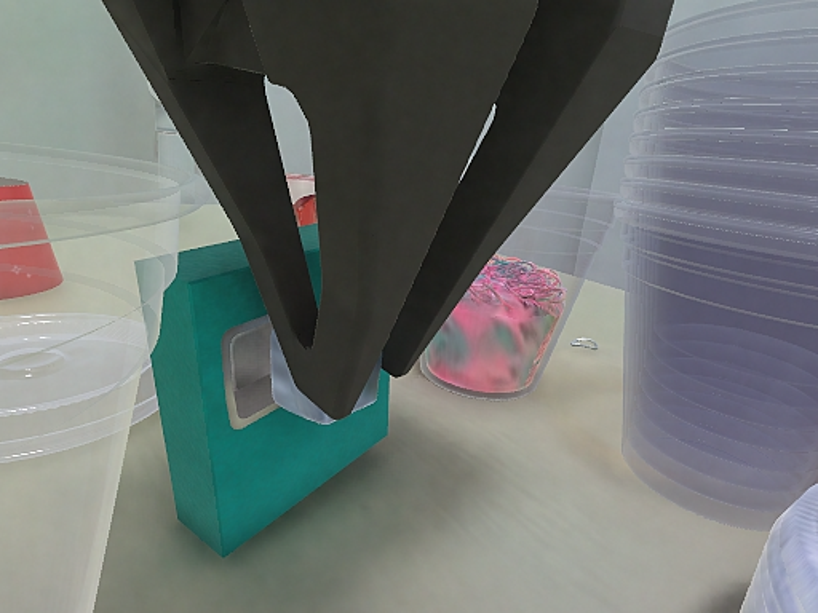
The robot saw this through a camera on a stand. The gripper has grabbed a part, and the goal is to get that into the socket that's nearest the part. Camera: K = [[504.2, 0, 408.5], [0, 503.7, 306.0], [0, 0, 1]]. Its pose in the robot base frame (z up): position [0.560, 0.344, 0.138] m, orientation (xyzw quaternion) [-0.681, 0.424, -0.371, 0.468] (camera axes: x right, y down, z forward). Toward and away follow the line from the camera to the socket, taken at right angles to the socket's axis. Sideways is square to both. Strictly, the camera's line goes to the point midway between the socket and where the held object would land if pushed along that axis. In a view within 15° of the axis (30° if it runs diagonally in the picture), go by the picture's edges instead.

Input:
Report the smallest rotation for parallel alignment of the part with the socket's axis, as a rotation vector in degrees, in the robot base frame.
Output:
[3, -1, 2]

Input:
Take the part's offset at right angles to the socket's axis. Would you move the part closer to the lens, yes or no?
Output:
Yes

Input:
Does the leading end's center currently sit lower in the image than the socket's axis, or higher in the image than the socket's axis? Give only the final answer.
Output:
higher

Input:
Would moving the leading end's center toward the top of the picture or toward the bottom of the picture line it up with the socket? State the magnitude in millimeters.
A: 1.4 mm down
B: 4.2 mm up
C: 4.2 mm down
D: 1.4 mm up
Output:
C

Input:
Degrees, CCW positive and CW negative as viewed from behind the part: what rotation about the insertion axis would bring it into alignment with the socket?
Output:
8°

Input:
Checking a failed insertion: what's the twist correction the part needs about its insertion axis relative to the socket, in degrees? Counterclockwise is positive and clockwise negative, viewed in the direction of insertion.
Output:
8°

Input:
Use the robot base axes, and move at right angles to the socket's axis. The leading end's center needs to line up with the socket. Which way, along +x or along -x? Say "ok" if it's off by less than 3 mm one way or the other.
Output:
-x

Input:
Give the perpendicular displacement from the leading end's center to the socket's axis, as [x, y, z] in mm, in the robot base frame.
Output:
[-5.4, 1.4, -1.3]

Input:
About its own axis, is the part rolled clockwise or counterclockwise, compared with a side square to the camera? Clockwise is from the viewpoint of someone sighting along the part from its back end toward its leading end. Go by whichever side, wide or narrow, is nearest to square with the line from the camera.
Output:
counterclockwise

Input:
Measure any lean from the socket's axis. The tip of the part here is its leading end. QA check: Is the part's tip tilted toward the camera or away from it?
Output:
The tip is tilted 3° away from the camera.

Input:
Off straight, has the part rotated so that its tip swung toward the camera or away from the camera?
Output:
Away from the camera

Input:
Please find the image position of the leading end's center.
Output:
(299, 355)

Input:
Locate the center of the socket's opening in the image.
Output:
(272, 363)

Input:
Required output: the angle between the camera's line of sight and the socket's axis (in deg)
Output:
46 deg

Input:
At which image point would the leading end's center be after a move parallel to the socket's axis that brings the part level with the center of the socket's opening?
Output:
(292, 352)

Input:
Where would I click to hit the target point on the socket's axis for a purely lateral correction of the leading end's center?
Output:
(280, 367)
